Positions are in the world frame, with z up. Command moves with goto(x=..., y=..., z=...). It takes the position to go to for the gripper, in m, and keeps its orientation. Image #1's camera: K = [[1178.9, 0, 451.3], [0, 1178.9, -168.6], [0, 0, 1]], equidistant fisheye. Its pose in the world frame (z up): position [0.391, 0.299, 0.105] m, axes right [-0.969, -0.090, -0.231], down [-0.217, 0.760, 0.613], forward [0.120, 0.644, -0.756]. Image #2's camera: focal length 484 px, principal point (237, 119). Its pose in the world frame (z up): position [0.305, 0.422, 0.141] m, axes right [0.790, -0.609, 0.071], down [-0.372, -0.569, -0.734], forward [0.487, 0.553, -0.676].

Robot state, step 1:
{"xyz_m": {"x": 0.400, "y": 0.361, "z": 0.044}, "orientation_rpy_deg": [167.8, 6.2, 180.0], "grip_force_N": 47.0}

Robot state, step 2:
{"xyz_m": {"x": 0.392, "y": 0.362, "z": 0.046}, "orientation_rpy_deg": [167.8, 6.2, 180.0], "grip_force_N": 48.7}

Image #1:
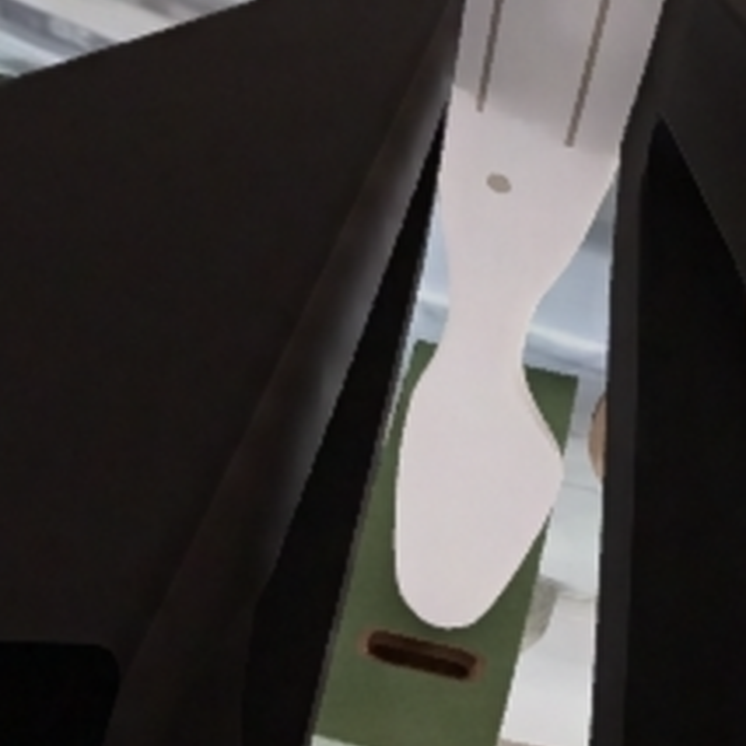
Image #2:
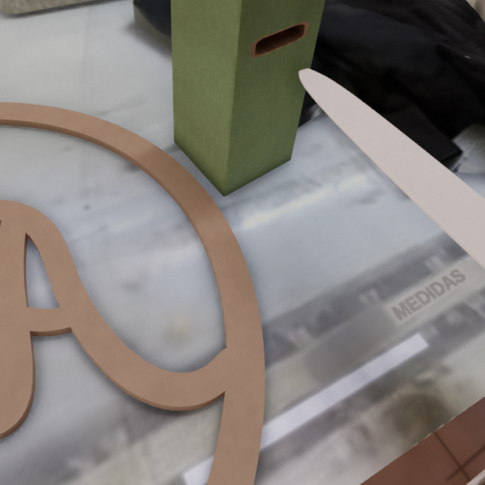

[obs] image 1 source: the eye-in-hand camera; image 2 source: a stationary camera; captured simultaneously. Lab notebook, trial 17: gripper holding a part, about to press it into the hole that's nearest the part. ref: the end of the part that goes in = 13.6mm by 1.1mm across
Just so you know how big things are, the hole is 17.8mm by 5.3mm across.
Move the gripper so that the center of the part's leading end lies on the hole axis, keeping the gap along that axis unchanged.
goto(x=0.392, y=0.362, z=0.050)

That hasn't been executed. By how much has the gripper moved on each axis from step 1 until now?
{"x": -0.008, "y": 0.001, "z": 0.002}
